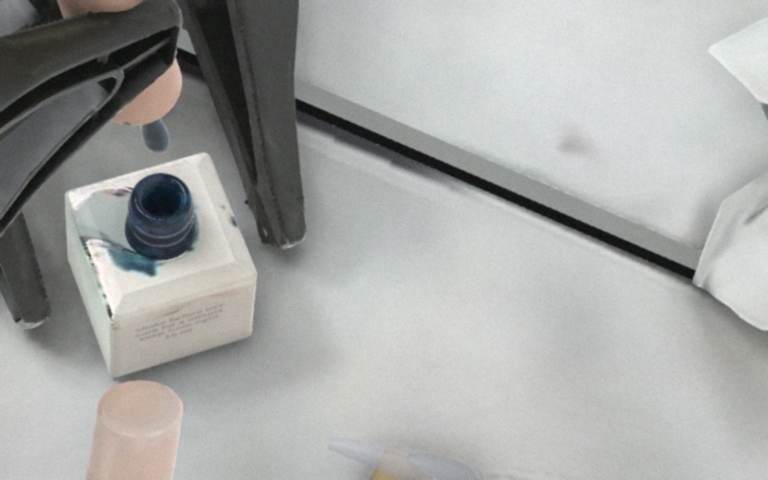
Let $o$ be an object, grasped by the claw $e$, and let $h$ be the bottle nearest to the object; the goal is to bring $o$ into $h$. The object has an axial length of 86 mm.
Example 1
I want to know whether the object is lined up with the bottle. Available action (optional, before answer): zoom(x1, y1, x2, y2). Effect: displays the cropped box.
zoom(20, 10, 270, 260)
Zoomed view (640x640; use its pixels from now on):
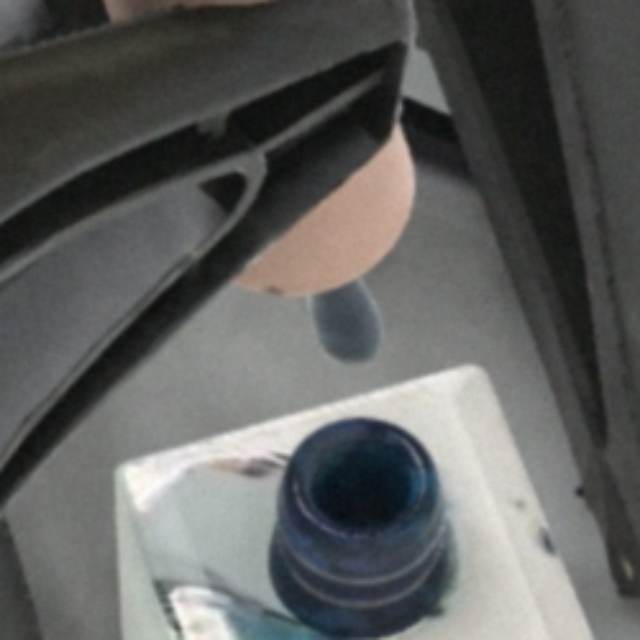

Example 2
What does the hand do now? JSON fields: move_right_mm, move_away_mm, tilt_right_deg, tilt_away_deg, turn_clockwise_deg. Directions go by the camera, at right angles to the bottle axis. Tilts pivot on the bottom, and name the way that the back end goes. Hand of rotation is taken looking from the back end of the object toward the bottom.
{"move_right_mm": 0.7, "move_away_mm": 2.6, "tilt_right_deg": 9, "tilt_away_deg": 6, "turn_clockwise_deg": 0}

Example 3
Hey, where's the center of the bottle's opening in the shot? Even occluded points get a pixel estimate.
x=361, y=479

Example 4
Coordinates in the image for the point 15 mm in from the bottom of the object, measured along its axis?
x=321, y=254

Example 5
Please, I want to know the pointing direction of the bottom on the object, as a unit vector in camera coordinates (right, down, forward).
[0.07, 0.37, 0.93]

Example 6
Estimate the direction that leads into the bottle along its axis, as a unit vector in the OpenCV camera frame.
[-0.09, 0.47, 0.88]

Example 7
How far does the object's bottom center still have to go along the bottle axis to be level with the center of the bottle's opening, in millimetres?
24.2 mm

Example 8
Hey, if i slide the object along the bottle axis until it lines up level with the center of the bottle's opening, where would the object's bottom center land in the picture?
x=351, y=511
